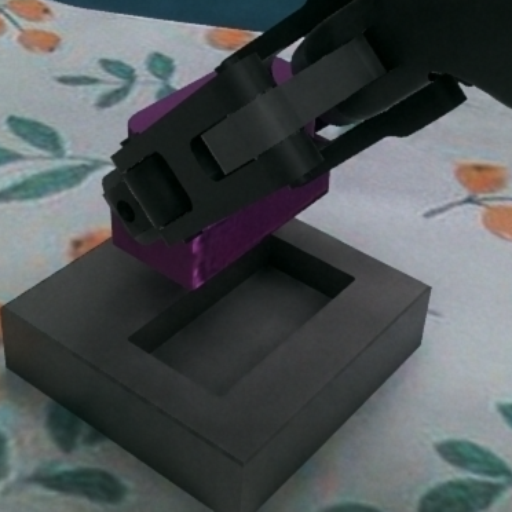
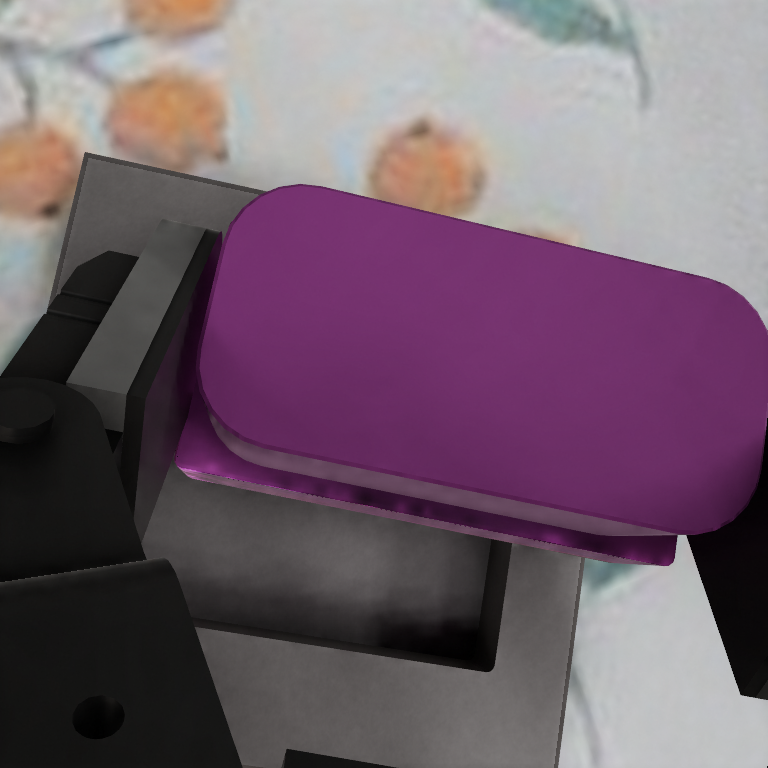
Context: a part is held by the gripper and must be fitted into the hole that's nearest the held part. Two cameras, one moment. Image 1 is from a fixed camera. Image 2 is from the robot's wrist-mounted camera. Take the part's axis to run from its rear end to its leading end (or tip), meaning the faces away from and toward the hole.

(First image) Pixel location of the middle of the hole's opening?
[246, 307]
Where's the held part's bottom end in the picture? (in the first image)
[224, 216]
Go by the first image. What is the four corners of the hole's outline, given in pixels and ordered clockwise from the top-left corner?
[125, 339], [269, 232], [356, 278], [219, 397]
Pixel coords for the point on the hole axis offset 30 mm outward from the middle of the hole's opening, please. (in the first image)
[251, 227]
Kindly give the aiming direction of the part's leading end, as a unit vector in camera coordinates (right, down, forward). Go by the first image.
[-0.05, 0.82, 0.57]
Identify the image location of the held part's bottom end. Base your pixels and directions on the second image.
[425, 412]
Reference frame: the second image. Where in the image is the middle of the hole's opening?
[309, 530]
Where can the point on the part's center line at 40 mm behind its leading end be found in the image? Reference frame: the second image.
[495, 360]
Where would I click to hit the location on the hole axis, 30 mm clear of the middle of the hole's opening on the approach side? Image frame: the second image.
[326, 533]
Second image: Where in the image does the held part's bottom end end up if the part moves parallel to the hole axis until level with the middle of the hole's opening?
[405, 424]
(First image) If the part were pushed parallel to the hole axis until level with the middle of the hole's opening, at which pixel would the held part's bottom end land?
[222, 259]
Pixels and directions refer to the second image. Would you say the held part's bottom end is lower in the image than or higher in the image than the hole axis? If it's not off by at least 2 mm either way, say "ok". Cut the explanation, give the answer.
Higher
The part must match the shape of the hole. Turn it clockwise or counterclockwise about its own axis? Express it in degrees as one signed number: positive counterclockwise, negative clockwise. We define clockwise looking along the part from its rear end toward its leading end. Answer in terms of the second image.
2
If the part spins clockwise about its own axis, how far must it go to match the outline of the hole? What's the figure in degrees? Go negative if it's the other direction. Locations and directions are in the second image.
-2
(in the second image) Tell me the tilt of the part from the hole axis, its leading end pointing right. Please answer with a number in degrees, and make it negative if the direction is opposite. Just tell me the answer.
1
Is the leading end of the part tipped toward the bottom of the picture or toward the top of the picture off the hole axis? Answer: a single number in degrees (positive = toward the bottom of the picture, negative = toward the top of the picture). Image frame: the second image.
1
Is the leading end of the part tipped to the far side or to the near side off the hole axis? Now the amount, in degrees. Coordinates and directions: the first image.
0°
